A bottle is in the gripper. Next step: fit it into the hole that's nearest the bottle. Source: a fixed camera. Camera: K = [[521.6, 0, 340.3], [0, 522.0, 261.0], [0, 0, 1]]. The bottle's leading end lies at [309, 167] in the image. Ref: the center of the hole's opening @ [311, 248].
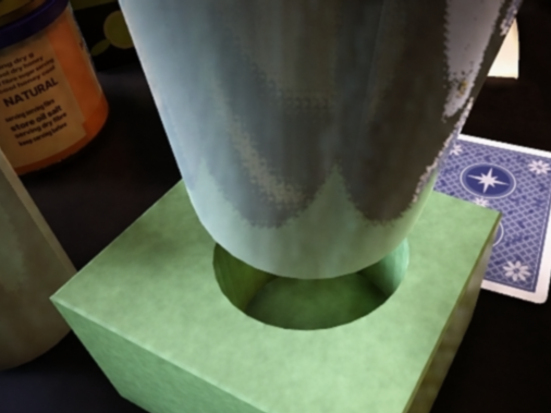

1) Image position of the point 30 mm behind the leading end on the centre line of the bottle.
[315, 57]

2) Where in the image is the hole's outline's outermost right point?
[407, 240]

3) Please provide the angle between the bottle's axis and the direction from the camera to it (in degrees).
33.0°

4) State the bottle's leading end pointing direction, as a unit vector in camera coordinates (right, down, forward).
[-0.08, 0.39, 0.92]

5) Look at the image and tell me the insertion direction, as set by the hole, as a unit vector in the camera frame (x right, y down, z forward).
[0.02, 0.65, 0.76]

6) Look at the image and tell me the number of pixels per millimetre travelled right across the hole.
3.9

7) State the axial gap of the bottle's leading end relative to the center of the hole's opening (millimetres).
31.3 mm

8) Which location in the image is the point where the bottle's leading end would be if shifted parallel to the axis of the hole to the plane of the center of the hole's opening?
[317, 266]

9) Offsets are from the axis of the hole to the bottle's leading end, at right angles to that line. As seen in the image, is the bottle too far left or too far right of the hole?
Too far right

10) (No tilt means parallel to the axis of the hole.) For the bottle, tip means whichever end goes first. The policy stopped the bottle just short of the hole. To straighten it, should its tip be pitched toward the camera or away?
Its tip should be pitched toward the camera.

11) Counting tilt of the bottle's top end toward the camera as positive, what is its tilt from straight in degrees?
18.6°

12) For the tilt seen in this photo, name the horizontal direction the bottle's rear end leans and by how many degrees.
Right, 4.1°

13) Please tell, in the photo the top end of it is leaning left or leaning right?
right

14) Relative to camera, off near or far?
Near
